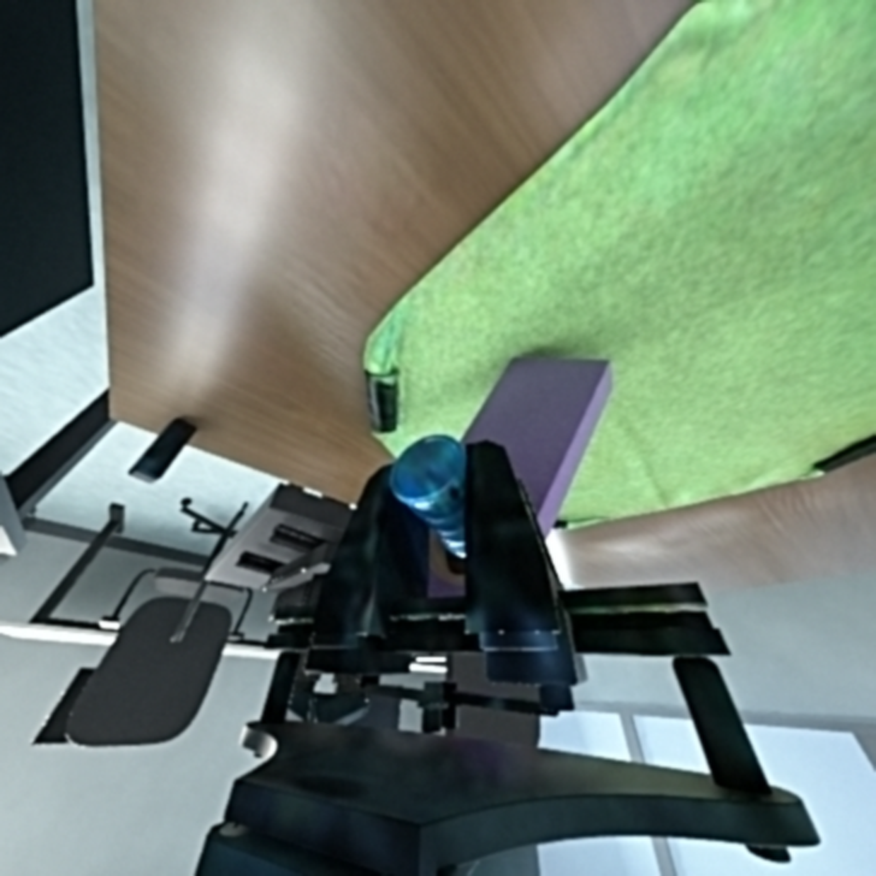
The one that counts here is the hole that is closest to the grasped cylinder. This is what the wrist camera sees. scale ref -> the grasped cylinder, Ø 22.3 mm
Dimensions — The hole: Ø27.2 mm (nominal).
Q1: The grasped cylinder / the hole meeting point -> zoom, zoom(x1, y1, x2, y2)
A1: zoom(400, 440, 580, 620)
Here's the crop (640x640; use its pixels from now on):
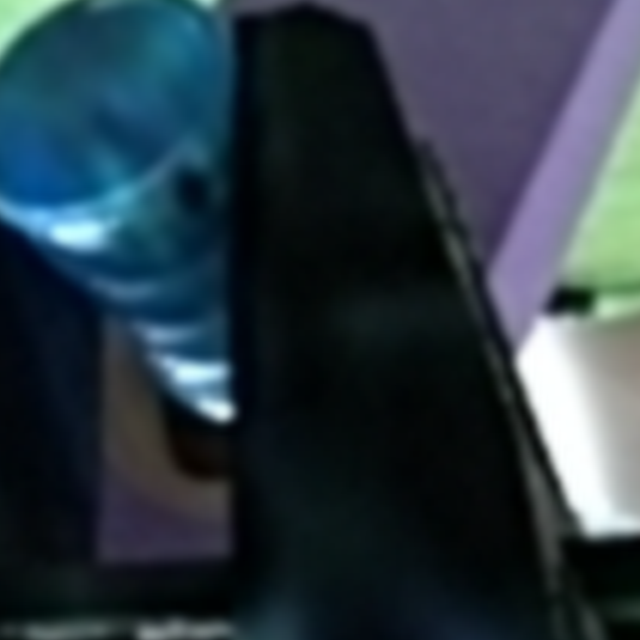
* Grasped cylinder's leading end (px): (250, 301)
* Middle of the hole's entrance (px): (228, 346)
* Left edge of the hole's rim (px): (112, 368)
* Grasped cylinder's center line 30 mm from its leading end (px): (115, 125)
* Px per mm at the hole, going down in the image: 9.2
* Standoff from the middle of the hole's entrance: 10 mm
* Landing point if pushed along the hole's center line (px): (286, 341)
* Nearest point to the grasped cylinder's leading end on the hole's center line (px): (189, 308)
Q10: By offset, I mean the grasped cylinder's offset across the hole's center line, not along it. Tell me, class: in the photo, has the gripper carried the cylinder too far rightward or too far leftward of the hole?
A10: It has carried it too far rightward.
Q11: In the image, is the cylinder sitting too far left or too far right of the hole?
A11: Right
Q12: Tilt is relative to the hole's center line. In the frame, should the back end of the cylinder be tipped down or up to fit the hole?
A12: down
